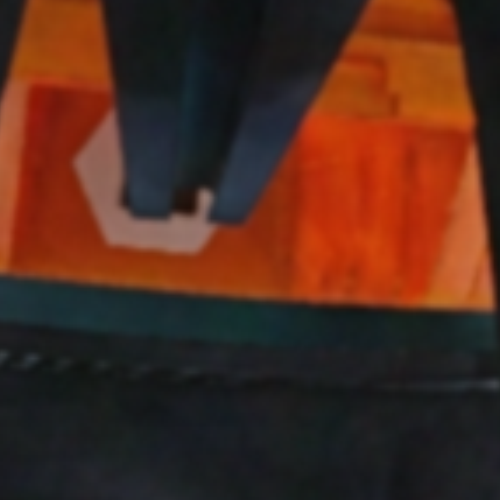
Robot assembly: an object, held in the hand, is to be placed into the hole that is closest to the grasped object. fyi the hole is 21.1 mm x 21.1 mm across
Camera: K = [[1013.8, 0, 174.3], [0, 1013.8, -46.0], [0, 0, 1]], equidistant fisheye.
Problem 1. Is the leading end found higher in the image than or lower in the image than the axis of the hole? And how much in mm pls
lower, 2.9 mm
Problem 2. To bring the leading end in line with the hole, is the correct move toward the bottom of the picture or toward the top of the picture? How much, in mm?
up, 2.9 mm
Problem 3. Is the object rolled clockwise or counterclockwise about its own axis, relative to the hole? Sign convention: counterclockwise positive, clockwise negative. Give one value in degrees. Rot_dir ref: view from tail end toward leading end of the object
+2
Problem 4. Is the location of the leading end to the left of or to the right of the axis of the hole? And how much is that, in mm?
right, 8.8 mm
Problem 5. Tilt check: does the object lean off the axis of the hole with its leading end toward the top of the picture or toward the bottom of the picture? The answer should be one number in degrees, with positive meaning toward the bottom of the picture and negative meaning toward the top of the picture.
+9
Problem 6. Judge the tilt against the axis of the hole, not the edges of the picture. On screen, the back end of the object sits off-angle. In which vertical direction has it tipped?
Up
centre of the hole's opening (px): (160, 171)
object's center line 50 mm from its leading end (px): (205, 82)
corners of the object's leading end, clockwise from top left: (137, 106), (252, 114), (246, 227), (128, 219)
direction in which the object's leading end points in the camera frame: [-0.02, 0.41, 0.91]
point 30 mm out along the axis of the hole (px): (154, 165)
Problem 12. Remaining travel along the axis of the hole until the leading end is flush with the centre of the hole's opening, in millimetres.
Can't tell exactly when looking along the axis: probably 76 to 103 mm. A side view would settle it.
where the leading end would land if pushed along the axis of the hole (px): (194, 182)
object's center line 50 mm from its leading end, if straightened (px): (187, 146)
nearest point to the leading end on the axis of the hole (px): (140, 149)
